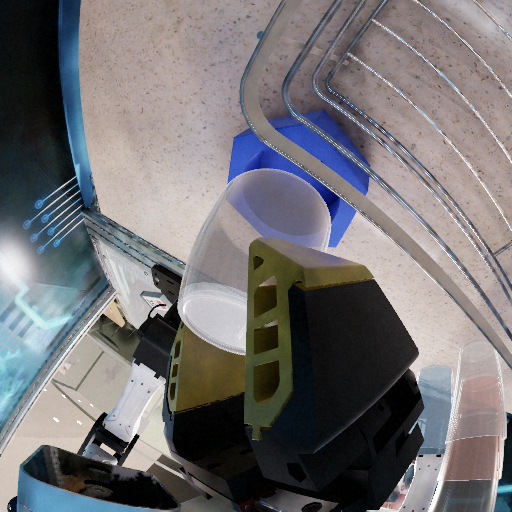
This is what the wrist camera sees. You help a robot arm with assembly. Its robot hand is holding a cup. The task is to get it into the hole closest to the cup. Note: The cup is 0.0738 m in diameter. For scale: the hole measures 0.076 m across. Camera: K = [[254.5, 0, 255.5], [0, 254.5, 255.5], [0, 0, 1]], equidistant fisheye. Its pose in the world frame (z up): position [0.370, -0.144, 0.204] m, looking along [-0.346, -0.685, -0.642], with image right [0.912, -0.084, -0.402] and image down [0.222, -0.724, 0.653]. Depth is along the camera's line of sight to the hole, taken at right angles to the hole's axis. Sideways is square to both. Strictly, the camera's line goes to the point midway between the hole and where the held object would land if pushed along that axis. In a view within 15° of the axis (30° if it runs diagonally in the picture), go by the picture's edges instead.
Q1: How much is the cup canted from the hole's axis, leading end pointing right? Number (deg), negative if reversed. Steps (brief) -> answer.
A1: Leading end at x=272, y=222
50 mm back along its center line: x=248, y=279
If it were straight, that would be at x=237, y=278
The difference has a component of 9.6 px right
At about 2.0 px/mm, that's 9.6 / 2.0 = 4.8 mm
Its rear end leans asin(4.8 / 50) = 6° that way, so its leading end points left
Final answer: -6
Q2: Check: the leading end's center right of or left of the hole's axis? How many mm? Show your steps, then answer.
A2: Leading end at x=272, y=222, hole at x=288, y=194
Gap along the axis ≈ 35.6 mm
Pushed straight in, it lands at x=289, y=195
Its miss has a component of 1.4 px right
Scale that way ≈ 1.36 px/mm
Offset = 1.4 / 1.36 = 1.0 mm
Final answer: Right, 1.0 mm
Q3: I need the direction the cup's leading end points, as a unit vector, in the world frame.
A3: [-0.12, -0.03, -0.99]
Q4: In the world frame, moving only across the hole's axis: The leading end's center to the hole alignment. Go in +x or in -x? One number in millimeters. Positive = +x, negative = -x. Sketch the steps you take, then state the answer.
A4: Move right ≈ -1.1 mm, along [0.88, -0.47, 0.00]
Move away from the camera ≈ -0.1 mm, along [-0.47, -0.88, 0.00]
x: -1.1 × 0.88 + -0.1 × -0.47 = -0.9 mm
Final answer: -0.9
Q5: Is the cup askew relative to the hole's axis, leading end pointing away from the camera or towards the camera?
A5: Away
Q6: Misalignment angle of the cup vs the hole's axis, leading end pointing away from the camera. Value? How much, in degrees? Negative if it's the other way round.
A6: 5
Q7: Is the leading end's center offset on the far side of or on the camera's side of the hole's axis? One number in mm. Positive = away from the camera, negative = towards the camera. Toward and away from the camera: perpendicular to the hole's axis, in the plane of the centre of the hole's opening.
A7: 0.1
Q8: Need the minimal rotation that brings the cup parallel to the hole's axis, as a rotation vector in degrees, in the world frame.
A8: [2, -7, 0]
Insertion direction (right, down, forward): [0.40, -0.65, 0.64]
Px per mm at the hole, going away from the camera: 1.1
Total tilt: 7°
